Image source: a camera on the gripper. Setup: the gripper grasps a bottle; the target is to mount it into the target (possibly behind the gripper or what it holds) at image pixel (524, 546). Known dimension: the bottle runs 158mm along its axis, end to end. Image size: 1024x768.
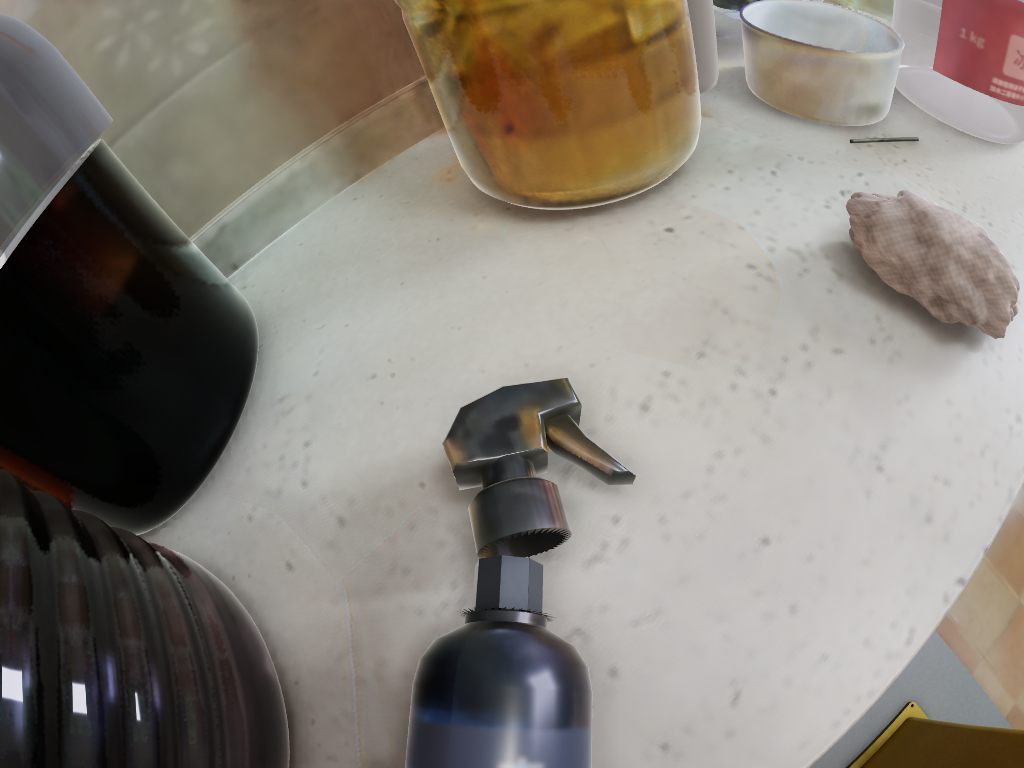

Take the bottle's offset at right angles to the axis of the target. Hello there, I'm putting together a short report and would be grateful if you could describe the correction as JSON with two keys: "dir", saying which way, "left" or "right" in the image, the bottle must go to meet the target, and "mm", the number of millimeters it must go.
{"dir": "right", "mm": 6.1}
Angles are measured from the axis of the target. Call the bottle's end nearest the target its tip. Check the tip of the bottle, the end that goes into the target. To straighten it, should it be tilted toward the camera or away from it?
Toward the camera
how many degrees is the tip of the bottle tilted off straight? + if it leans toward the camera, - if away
-4°
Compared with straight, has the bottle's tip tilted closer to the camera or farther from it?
Farther from the camera.
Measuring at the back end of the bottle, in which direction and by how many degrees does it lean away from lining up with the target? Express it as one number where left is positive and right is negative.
+14°
